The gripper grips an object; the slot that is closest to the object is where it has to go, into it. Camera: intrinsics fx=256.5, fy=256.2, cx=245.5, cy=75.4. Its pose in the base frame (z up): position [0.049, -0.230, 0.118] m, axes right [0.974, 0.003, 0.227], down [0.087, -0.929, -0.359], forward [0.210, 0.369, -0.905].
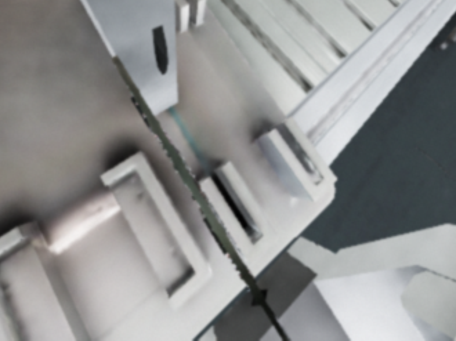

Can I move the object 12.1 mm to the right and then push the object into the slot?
Yes. It's already straight, so go ahead.
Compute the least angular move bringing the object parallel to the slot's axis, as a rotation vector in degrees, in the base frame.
[0, 0, 0]
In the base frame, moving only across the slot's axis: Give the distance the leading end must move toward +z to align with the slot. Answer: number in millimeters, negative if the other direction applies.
1.4
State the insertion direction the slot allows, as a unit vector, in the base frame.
[-0.58, 0.81, 0.00]
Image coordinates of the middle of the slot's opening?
x=161, y=54
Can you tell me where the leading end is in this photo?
x=126, y=79
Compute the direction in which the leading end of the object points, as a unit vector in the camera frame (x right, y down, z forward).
[-0.57, -0.81, 0.17]
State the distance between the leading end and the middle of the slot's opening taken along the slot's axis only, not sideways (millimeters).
1.5 mm
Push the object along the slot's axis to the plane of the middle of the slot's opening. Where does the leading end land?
x=123, y=75
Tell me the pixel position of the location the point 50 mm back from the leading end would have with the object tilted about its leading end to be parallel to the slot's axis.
x=221, y=238
